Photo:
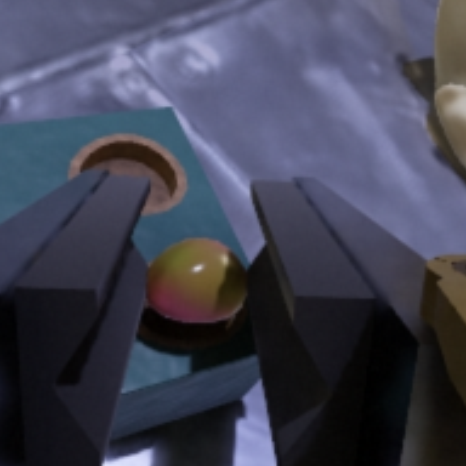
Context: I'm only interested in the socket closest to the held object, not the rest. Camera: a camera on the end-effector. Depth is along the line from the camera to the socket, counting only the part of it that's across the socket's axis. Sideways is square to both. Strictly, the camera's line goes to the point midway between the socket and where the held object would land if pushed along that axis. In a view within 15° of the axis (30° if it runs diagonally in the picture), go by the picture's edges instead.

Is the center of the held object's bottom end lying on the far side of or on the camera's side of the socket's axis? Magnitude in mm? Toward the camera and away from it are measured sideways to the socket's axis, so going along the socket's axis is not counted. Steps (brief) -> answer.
Leading end at (192, 290), socket at (185, 302)
Gap along the axis ≈ 9.1 mm
Pushed straight in, it lands at (180, 312)
Its miss has a component of 11.6 px towards the camera
Scale that way ≈ 4.12 px/mm
Offset = 11.6 / 4.12 = 2.8 mm
So: 2.8 mm to the camera's side

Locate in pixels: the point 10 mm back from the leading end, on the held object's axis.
(207, 262)

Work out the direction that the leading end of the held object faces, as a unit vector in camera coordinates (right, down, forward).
[-0.28, 0.46, 0.84]

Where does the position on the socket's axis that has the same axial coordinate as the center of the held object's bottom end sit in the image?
(198, 279)
